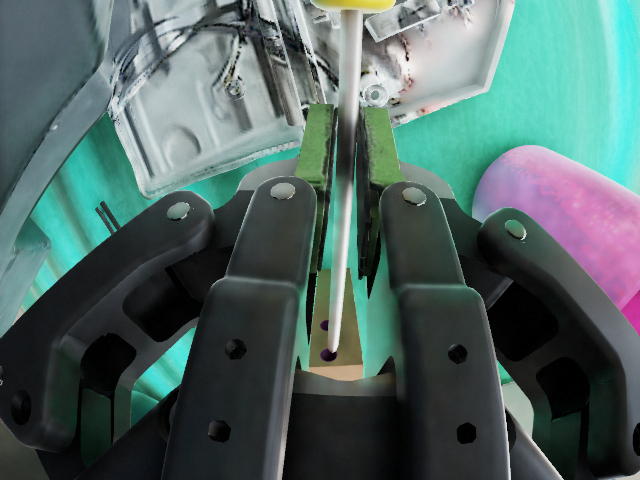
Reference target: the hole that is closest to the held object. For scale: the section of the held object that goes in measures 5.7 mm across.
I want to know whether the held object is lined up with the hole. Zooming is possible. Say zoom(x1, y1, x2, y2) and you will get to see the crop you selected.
zoom(260, 300, 360, 400)
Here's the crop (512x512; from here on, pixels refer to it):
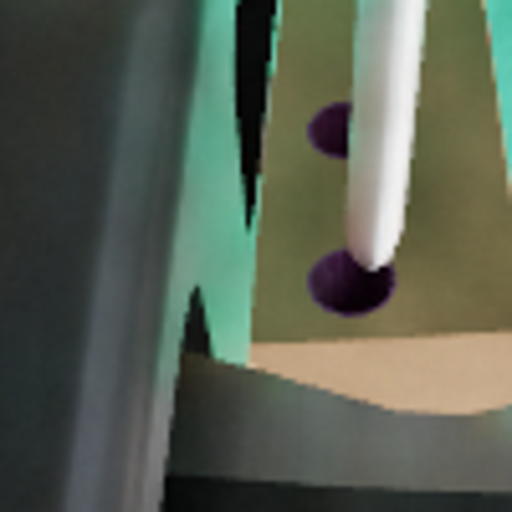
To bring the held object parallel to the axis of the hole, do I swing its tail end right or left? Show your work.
Leading end at x=370, y=266
30 mm back along its center line: x=385, y=96
If it were straight, that would be at x=358, y=65
The difference has a component of 24.0 px right
At about 11.02 px/mm, that's 24.0 / 11.02 = 2.2 mm
Its tail end leans asin(2.2 / 30) = 4° that way, so its leading end points left
=> Left
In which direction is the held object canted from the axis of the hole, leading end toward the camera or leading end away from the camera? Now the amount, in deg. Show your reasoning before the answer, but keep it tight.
If it were straight, the held object would be seen about 38° from end-on
It's seen about 31° from end-on
Its tail end leans 38 - 31 = 7° toward the camera, so its leading end points away from the camera
=> Away, 7 degrees
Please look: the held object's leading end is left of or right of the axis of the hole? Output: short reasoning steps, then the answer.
Leading end at x=370, y=266, hole at x=352, y=281
Gap along the axis ≈ 2.7 mm
Pushed straight in, it lands at x=371, y=281
Its miss has a component of 18.7 px right
Scale that way ≈ 9.43 px/mm
Offset = 18.7 / 9.43 = 2.0 mm
=> Right
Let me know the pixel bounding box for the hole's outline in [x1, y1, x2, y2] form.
[312, 251, 392, 313]
